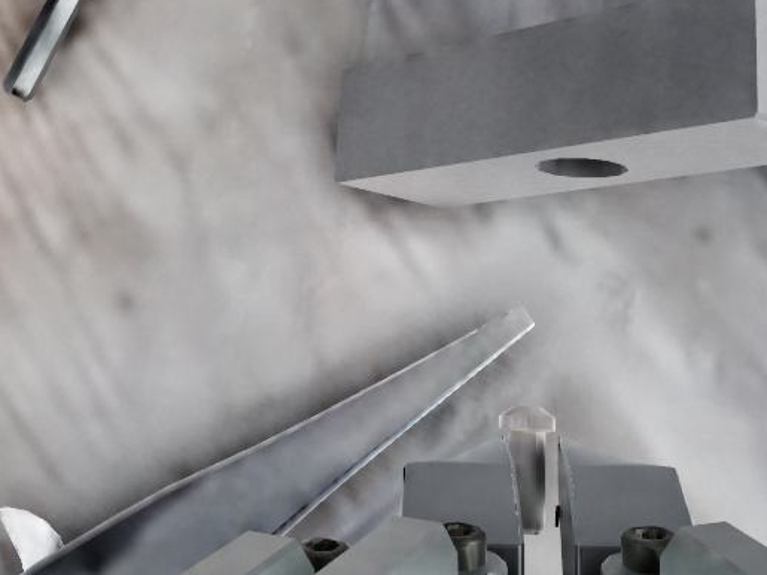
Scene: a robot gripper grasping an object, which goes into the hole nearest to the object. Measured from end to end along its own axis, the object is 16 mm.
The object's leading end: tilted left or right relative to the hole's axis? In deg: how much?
1 degree left
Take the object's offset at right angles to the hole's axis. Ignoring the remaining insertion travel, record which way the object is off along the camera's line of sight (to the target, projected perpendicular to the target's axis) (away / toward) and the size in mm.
Away, 2.5 mm
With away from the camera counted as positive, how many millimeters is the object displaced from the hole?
2.5 mm
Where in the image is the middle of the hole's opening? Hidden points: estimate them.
(581, 168)
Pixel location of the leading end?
(527, 407)
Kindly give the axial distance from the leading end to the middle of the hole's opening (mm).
32.0
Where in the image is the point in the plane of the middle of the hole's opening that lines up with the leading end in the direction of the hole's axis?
(534, 169)
